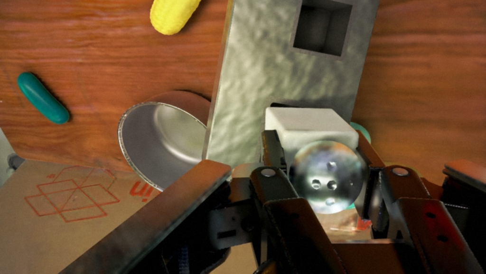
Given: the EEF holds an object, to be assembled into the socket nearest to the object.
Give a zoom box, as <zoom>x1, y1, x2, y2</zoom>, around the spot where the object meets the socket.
<zoom>210, 30, 410, 230</zoom>
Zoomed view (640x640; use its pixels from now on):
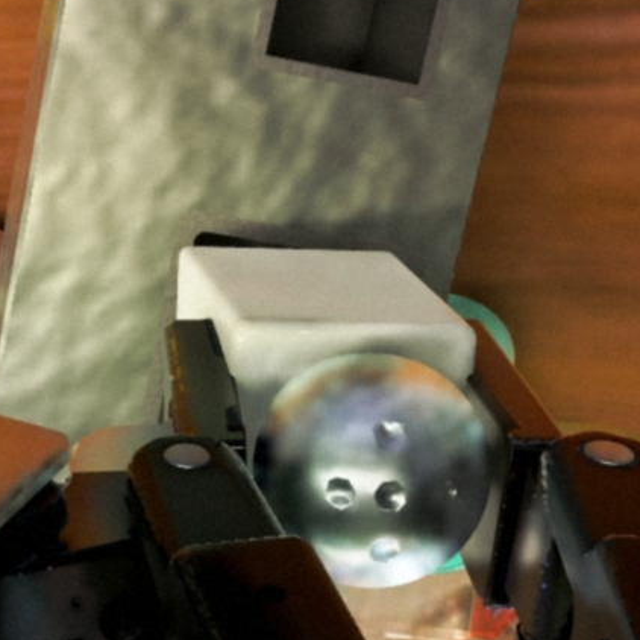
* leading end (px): (281, 354)
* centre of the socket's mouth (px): (280, 355)
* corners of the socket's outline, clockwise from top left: (196, 229), (407, 267), (358, 474), (153, 443)
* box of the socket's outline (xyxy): [153, 229, 407, 474]
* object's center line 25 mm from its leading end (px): (306, 387)
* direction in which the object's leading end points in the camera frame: [-0.01, -0.17, 0.98]
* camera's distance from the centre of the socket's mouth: 22.4 cm
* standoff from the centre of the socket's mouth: 15.6 mm
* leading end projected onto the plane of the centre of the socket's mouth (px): (259, 334)
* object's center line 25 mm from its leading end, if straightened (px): (324, 394)
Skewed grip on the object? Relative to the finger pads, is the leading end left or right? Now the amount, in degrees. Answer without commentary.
0°
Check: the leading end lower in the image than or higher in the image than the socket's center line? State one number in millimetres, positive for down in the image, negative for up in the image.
-3.9
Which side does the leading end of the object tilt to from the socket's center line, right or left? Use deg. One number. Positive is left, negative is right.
-6
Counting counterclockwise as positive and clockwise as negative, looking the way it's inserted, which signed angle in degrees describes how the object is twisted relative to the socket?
9°
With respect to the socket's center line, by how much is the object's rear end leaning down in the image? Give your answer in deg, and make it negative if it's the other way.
-3
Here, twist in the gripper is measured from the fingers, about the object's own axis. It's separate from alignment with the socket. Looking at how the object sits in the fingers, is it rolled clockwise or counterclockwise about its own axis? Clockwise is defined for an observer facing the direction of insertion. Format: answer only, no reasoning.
clockwise
